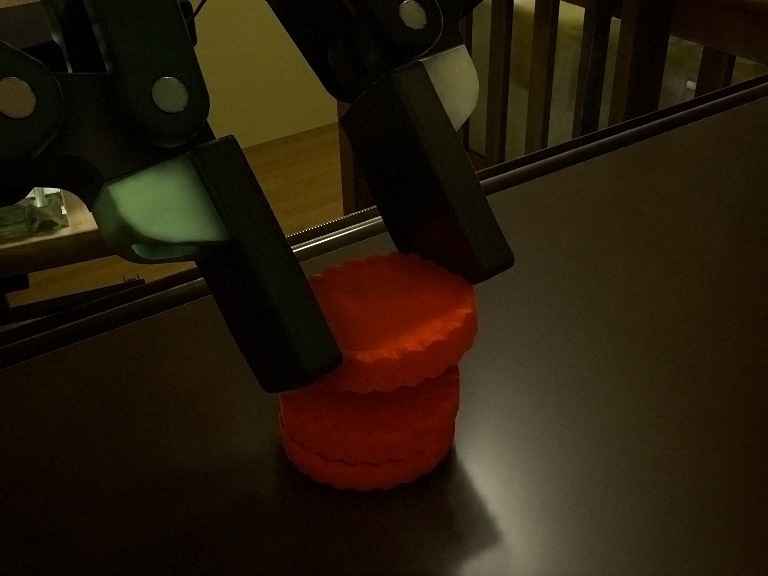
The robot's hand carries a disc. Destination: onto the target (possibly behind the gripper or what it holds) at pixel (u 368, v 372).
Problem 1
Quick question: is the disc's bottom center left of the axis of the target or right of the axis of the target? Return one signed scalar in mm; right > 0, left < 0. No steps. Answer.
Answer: 2.7

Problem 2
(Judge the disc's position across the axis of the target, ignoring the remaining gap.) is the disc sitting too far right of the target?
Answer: yes

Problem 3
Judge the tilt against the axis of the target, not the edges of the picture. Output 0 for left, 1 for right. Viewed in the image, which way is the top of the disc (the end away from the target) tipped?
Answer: 0

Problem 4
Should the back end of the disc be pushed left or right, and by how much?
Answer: Right, 6°

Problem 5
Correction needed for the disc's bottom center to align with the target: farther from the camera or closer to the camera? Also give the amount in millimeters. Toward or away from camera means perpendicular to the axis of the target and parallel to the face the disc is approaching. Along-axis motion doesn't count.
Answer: farther, 1.8 mm

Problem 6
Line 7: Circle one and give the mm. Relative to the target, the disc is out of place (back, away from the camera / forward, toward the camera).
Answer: Forward, toward the camera, 1.8 mm

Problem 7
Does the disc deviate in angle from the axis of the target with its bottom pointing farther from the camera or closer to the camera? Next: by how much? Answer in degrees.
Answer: closer, 1°

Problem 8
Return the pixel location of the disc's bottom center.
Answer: (382, 333)

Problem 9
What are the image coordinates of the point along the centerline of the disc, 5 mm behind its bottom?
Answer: (378, 309)

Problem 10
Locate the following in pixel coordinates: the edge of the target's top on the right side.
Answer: (460, 368)

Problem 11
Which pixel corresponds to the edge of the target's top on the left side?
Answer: (276, 376)

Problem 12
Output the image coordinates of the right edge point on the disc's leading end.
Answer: (477, 320)

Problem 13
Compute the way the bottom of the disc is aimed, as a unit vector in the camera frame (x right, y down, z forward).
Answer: [0.14, 0.84, 0.52]

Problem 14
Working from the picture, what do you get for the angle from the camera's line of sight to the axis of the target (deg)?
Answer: 52°

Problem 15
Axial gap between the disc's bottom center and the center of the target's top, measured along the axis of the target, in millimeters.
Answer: 9.5 mm

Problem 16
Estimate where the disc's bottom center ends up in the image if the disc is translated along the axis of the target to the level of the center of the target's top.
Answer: (384, 378)

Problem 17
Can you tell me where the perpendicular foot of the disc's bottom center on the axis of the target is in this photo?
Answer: (366, 328)

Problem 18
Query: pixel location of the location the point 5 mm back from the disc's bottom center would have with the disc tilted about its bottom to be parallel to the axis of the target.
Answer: (381, 309)

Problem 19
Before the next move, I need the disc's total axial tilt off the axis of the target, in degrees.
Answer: 6°
